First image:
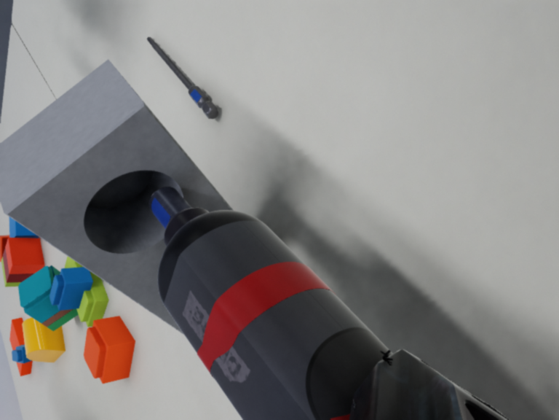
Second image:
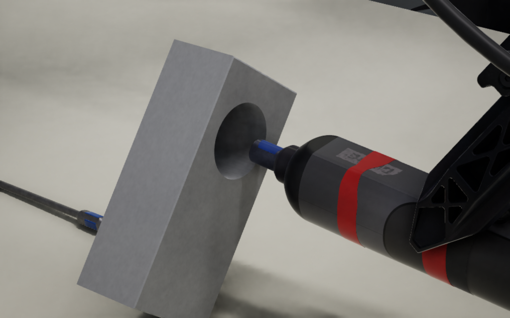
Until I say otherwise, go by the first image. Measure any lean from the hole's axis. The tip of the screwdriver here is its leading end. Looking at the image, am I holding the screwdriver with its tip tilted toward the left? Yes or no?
Yes

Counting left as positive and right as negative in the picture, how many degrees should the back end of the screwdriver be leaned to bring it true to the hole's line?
4°

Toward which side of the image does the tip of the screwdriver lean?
Left

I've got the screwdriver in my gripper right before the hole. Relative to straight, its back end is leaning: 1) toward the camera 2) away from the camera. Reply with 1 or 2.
2

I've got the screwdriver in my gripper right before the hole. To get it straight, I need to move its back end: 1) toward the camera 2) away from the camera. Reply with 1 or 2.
1

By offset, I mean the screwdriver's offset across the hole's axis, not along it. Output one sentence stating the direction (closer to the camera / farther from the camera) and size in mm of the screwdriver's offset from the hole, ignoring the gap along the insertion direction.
The screwdriver is 1.1 mm closer to the camera.

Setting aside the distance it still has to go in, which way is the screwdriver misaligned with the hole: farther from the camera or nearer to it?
Nearer

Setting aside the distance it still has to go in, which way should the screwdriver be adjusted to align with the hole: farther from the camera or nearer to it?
Farther

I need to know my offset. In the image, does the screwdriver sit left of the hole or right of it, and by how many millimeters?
Right of it, 9.5 mm

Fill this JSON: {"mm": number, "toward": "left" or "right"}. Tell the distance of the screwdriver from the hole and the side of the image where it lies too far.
{"mm": 9.5, "toward": "right"}

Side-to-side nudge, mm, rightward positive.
-9.5 mm
